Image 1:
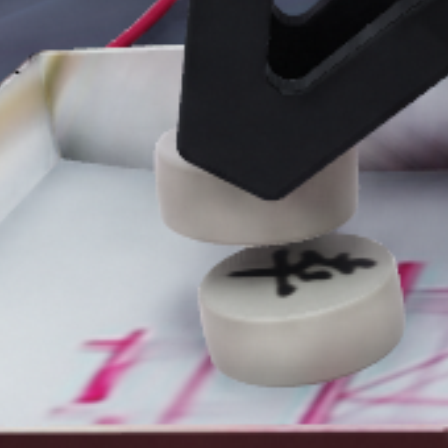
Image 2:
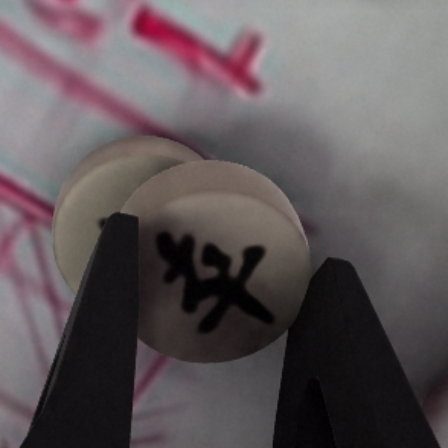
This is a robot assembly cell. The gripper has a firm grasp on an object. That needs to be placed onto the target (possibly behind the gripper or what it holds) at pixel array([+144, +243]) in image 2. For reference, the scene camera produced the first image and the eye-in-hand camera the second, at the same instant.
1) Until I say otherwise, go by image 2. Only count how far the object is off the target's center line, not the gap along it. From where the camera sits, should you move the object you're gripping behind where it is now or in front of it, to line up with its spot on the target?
Behind

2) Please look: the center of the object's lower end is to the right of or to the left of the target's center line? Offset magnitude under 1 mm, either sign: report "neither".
Right

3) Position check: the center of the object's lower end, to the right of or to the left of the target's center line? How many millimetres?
Right, 8 mm

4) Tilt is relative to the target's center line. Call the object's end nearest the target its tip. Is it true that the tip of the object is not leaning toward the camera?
No

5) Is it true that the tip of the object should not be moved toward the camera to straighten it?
Yes
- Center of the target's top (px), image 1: (296, 272)
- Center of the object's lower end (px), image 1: (259, 213)
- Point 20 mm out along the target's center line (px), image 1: (271, 131)
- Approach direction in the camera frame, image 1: [0.12, 0.89, 0.44]
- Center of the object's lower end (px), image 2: (205, 244)
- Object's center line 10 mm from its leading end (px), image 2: (213, 281)
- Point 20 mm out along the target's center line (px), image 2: (149, 301)
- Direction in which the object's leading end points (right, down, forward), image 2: [-0.11, -0.50, 0.86]
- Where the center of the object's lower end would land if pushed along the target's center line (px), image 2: (202, 229)
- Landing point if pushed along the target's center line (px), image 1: (267, 253)
